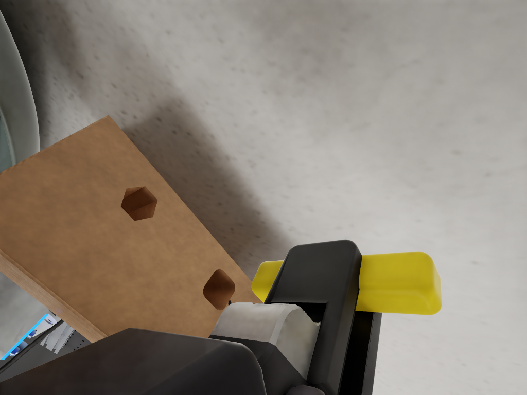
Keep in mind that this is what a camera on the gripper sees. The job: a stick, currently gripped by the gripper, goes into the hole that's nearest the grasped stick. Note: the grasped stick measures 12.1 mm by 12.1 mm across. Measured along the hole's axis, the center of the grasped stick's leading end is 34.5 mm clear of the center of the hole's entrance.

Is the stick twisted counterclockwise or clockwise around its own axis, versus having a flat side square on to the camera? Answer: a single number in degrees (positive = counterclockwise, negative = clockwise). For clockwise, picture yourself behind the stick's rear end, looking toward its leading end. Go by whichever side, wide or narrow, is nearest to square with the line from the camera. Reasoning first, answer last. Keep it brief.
Across its leading end, its midline runs from [255, 298] to [267, 269]
Square to the camera, that would run from [262, 301] to [261, 266]
So it's rolled about 35° clockwise
=> -35

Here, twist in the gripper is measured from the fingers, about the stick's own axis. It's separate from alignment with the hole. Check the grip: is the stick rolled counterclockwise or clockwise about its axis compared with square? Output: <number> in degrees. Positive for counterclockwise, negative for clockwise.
5

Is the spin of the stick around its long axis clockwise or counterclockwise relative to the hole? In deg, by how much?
Counterclockwise, 5°

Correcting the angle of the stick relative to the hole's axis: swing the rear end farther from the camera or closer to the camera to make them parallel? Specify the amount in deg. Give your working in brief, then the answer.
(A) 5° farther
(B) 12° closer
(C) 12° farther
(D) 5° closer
If it were straight, the stick would be seen about 45° from end-on
It's seen about 50° from end-on
Its rear end leans 50 - 45 = 5° farther from the camera, so its leading end points closer to the camera
=> D

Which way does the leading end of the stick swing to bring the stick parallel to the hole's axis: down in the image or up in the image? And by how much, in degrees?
Down, 1°

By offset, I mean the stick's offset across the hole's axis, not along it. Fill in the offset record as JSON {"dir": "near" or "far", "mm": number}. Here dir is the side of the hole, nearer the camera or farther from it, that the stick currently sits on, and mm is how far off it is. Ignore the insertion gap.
{"dir": "near", "mm": 8.2}

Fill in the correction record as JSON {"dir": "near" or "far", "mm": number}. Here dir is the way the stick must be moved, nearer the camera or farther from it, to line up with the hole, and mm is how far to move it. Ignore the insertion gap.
{"dir": "far", "mm": 8.2}
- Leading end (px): [261, 283]
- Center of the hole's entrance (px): [219, 289]
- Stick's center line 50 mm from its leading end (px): [424, 282]
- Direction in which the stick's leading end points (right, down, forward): [-0.77, 0.19, 0.62]
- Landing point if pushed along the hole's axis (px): [204, 284]
